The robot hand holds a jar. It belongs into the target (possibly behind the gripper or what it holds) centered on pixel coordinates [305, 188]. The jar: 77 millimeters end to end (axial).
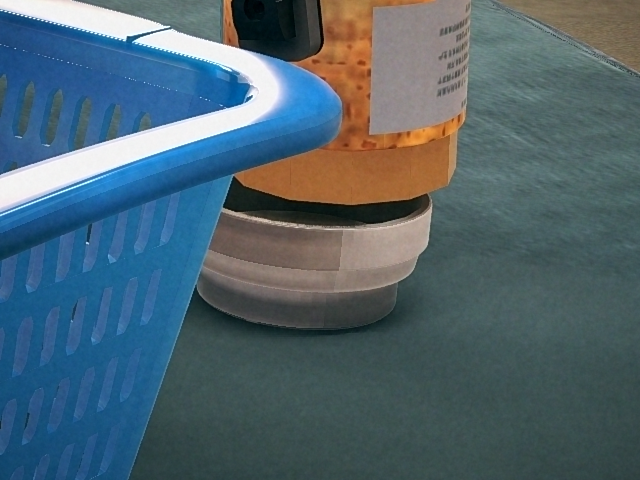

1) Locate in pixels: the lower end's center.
[341, 167]
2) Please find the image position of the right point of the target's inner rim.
[422, 199]
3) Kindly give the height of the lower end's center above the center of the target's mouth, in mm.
5.8
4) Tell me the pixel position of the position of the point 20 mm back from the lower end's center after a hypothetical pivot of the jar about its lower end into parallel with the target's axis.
[348, 96]
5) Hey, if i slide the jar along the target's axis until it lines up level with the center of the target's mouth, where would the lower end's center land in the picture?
[339, 187]
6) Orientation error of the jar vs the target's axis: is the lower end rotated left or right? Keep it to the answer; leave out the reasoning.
right
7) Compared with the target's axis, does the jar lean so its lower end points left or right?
right
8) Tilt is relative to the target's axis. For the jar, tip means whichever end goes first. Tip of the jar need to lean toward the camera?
Yes
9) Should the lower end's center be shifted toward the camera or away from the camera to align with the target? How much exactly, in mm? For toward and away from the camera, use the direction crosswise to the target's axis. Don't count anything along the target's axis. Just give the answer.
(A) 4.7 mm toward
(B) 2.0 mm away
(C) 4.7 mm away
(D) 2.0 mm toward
A
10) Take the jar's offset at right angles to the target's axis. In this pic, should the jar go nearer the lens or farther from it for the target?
Nearer
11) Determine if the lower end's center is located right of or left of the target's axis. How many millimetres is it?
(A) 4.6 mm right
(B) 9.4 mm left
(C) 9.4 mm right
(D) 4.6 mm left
C
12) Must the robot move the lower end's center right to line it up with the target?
no
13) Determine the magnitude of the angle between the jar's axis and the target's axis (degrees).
4.3
